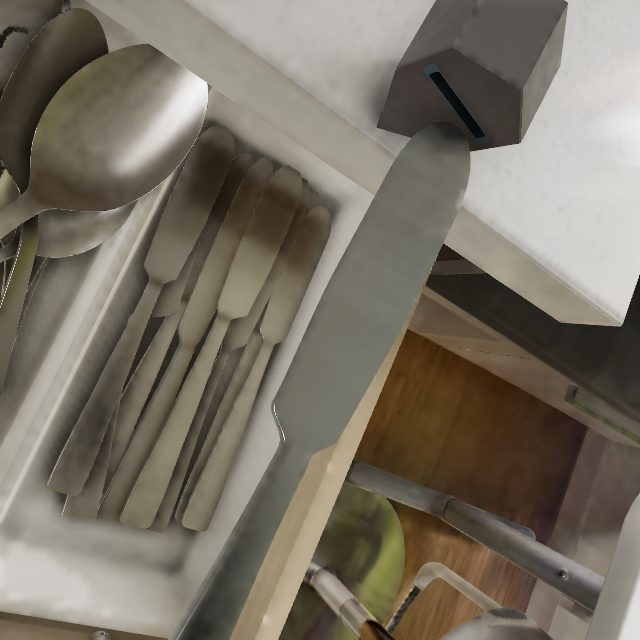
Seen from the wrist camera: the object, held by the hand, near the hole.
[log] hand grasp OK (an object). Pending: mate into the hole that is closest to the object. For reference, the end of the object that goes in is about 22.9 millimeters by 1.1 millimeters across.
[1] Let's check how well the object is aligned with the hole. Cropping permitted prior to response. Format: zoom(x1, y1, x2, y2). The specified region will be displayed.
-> zoom(260, 0, 610, 350)
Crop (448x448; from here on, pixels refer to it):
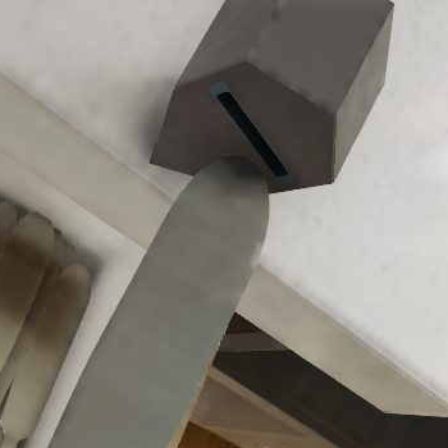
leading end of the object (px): (253, 162)
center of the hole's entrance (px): (253, 136)
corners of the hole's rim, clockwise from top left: (215, 95), (228, 90), (290, 174), (276, 177)
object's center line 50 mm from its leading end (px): (155, 351)
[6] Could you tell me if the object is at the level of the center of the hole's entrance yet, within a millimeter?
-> no
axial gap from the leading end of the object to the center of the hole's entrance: 6.1 mm
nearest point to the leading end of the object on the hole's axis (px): (242, 157)
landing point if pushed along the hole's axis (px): (264, 141)
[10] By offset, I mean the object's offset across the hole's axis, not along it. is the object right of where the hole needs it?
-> yes
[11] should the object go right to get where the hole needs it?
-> no
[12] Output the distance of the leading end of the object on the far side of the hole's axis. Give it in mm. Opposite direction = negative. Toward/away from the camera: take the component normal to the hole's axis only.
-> -0.2
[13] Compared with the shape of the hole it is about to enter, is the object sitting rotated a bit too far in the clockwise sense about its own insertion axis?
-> No
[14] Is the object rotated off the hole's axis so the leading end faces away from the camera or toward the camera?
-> away
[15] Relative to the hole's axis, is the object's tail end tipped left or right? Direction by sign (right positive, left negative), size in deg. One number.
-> 1
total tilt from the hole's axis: 3°
